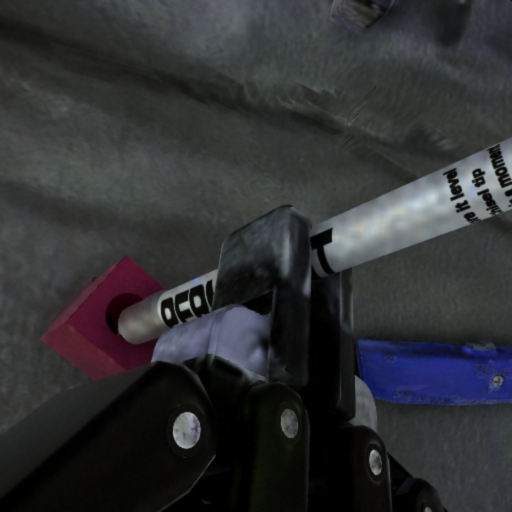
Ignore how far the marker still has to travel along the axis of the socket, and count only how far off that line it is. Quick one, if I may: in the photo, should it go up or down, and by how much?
Up, 3.3 mm
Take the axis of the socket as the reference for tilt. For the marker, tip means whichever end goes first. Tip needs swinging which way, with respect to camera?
Away from the camera.
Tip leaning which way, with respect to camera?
Toward the camera.
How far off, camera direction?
4.2 mm too close to the camera.
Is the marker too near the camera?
Yes
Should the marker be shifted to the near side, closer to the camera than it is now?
No
